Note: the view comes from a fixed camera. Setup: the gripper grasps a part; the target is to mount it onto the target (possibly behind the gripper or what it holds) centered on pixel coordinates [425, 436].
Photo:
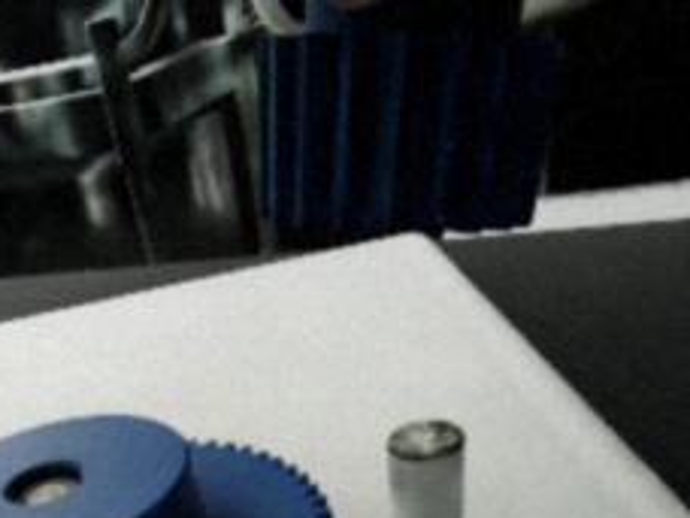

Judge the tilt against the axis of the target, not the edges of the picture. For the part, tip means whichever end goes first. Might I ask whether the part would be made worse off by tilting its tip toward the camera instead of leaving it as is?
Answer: Yes
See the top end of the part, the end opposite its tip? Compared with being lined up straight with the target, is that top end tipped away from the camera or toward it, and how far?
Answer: Away from the camera, 7.8 degrees.
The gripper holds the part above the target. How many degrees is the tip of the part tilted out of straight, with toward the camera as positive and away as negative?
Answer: +7.8°
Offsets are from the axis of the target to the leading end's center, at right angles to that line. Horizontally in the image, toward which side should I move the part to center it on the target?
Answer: The right.
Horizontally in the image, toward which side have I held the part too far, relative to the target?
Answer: The left.
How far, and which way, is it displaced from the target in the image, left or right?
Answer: 2 mm left
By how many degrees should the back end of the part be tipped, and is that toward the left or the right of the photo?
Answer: 9.4°, toward the left.
